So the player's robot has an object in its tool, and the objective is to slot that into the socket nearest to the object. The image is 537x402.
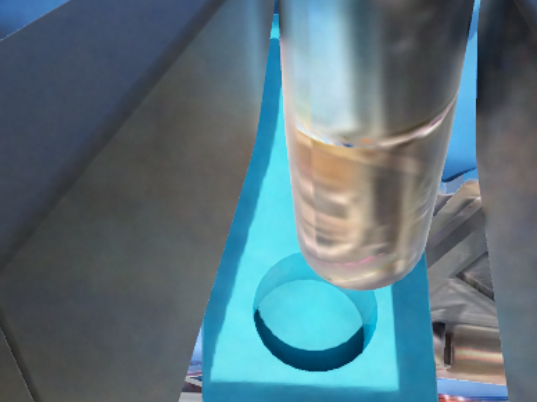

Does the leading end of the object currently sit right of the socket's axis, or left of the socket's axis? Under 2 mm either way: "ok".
right
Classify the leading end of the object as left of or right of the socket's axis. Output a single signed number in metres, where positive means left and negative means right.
-0.0025
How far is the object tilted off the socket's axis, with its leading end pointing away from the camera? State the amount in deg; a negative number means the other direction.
-1
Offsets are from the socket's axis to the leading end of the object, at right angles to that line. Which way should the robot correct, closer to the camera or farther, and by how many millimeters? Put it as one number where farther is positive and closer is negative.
-3.4 mm
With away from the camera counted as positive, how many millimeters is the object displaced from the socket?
3.4 mm
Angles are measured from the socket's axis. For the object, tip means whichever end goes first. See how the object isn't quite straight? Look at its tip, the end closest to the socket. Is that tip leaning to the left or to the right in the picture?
Right
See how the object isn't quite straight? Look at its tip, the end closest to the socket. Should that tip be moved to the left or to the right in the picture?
Left
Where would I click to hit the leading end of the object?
(361, 233)
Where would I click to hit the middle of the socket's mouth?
(315, 309)
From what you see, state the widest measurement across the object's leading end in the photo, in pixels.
130 px
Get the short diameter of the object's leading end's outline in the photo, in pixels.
119 px
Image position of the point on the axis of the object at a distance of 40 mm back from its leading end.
(371, 71)
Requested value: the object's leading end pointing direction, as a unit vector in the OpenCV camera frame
[0.01, 0.42, 0.91]
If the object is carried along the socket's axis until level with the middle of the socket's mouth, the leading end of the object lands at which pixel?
(337, 295)
